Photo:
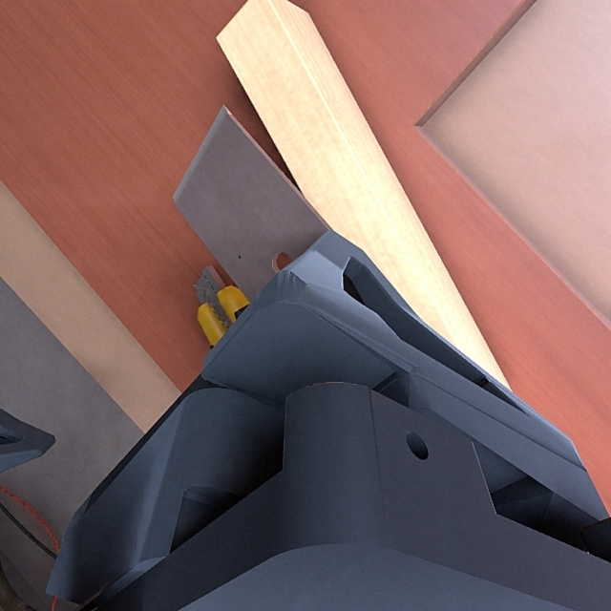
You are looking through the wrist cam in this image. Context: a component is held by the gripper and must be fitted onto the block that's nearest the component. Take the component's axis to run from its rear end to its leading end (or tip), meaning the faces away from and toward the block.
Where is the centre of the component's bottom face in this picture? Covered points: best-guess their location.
[336, 323]
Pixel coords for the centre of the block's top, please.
[401, 310]
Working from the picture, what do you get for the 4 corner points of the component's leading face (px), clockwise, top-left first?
[223, 104], [585, 517], [460, 565], [172, 196]
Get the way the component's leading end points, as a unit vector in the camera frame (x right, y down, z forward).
[0.53, -0.20, 0.83]
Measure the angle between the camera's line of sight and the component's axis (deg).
32°
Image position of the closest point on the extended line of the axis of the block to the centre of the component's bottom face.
[372, 346]
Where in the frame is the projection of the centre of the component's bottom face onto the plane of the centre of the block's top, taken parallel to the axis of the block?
[370, 292]
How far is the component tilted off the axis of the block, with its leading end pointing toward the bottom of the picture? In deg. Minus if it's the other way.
6
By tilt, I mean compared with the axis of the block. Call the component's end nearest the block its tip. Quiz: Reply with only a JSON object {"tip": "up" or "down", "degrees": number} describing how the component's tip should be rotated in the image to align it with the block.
{"tip": "up", "degrees": 6}
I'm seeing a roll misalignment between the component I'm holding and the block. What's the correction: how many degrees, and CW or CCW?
17° CW
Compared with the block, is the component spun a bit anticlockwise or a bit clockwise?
anticlockwise
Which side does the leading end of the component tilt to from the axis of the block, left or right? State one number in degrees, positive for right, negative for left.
5
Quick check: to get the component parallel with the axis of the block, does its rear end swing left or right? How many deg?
Right, 5°
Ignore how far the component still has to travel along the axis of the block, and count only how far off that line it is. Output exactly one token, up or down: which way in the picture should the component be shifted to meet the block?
down
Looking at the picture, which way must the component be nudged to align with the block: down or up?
Down
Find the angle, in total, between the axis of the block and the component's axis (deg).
8°
